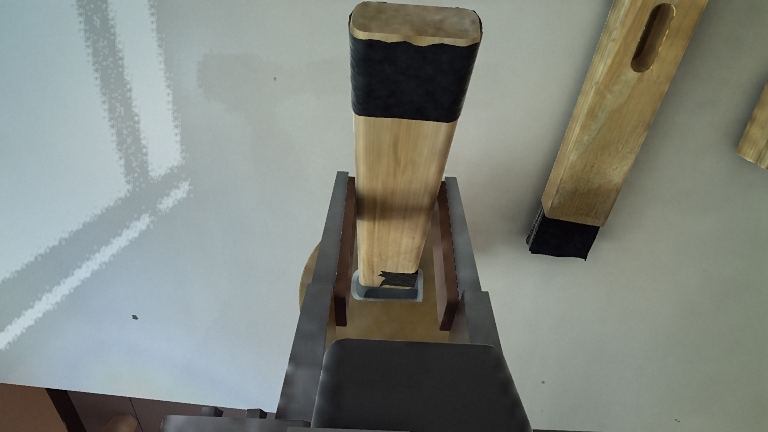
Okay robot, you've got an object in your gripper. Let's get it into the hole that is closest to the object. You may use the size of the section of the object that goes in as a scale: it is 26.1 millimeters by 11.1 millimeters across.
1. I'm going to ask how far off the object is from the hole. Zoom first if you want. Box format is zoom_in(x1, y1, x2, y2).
zoom_in(280, 130, 480, 330)
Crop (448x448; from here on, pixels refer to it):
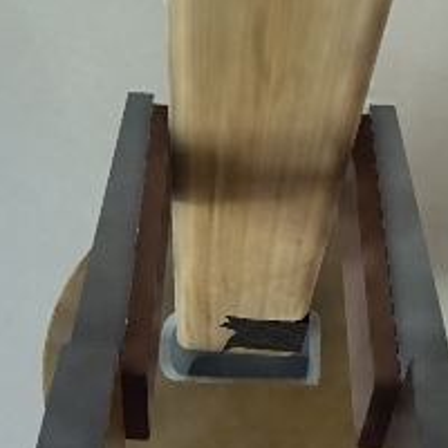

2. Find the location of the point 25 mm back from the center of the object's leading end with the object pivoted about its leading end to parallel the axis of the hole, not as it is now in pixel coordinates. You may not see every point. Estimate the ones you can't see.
(225, 279)

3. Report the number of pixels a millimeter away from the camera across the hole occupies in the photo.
4.4

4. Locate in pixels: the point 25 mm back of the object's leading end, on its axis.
(243, 283)

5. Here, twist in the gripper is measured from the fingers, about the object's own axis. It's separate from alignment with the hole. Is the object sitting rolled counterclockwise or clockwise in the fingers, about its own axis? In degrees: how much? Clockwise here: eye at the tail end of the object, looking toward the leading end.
1.4° clockwise

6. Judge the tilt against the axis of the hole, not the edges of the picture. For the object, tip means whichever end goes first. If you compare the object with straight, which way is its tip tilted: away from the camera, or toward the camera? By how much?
Away from the camera, 3.7 degrees

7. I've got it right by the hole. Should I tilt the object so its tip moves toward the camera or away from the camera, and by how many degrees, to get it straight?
Tip toward the camera, 3.7°

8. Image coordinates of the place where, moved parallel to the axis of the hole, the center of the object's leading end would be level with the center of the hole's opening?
(239, 338)

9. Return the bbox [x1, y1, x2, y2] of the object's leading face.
[177, 306, 298, 358]

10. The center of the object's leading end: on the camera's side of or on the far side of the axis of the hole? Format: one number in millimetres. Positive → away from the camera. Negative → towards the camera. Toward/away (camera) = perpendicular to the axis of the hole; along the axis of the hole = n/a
+1.5

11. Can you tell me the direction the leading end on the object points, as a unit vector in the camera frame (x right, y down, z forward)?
[-0.04, 0.50, 0.87]

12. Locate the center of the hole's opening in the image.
(239, 345)

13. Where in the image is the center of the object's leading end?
(238, 332)

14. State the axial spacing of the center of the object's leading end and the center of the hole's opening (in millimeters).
3.1
